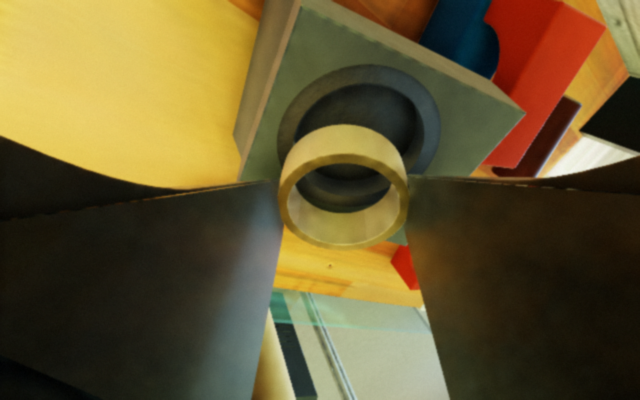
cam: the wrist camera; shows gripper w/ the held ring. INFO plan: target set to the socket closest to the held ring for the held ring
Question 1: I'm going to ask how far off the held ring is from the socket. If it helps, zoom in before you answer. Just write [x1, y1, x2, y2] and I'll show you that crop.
[230, 40, 480, 290]
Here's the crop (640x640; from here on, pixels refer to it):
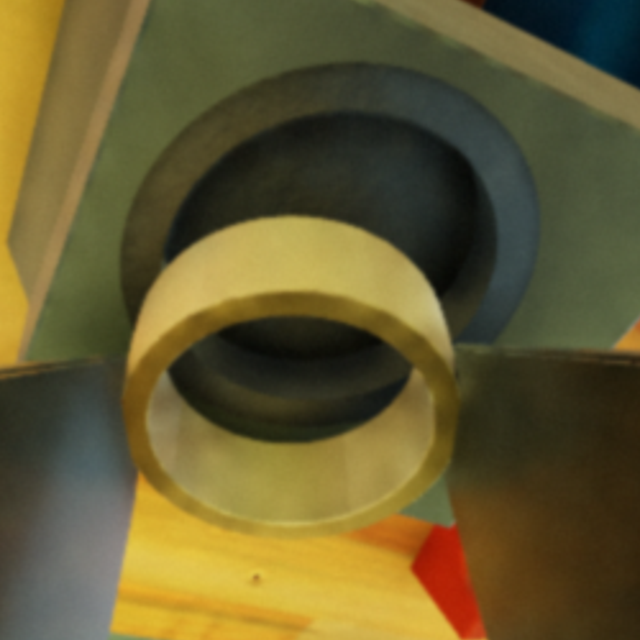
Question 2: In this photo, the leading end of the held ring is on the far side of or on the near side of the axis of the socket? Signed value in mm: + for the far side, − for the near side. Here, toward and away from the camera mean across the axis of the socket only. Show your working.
Leading end at [288, 352], socket at [329, 274]
Gap along the axis ≈ 3.0 mm
Pushed straight in, it lands at [286, 338]
Its miss has a component of 52.6 px to the far side
Scale that way ≈ 6.34 px/mm
Offset = 52.6 / 6.34 = 8.3 mm
So: 8.3
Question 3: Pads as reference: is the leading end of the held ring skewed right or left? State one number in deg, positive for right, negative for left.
1
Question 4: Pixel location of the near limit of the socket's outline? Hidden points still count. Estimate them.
[300, 116]
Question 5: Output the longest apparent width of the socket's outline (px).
341 px
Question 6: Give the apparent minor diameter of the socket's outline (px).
282 px
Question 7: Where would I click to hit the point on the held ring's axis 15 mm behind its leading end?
[289, 431]
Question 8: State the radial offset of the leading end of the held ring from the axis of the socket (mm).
10.9 mm
